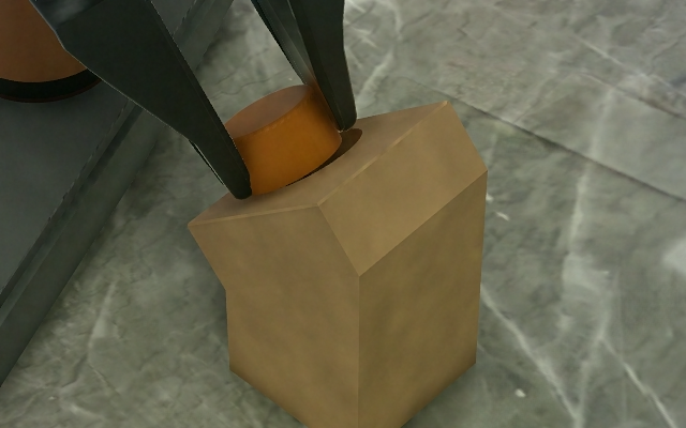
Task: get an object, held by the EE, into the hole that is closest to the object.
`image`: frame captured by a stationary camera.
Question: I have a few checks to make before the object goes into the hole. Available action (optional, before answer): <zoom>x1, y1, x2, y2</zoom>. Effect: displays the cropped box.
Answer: <zoom>130, 0, 400, 270</zoom>
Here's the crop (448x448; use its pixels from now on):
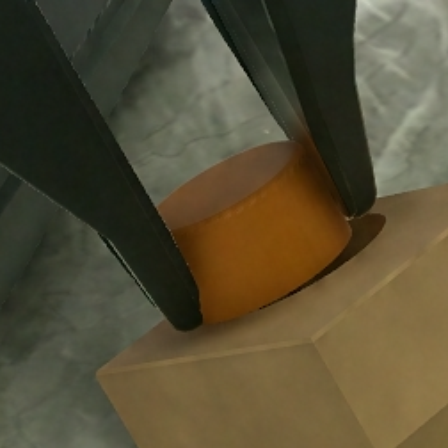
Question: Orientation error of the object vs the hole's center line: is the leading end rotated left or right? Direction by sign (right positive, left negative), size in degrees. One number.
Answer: -1
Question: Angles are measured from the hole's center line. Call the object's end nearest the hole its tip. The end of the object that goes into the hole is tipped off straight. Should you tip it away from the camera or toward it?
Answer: toward
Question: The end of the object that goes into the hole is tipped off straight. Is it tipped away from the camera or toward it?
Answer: away
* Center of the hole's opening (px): [301, 265]
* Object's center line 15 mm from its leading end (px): [222, 188]
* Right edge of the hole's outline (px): [385, 216]
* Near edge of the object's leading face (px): [282, 296]
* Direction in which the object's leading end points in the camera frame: [0.46, 0.83, 0.32]
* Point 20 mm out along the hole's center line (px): [236, 152]
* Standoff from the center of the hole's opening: 1.6 mm
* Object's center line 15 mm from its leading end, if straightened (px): [220, 187]
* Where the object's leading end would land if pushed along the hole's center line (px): [274, 281]
